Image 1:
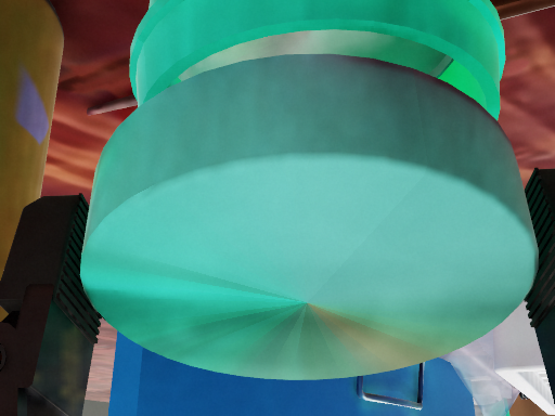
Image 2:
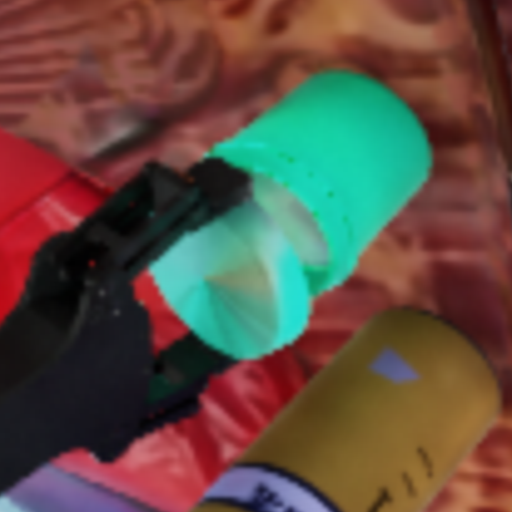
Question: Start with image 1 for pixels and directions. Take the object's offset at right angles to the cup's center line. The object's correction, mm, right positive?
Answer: 2.6 mm

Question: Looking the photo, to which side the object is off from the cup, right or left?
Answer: Left

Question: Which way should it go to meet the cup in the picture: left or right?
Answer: Right

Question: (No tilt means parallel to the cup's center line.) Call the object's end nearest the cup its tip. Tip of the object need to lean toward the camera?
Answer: Yes

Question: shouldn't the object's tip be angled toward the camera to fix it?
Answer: yes

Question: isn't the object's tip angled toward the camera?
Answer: no
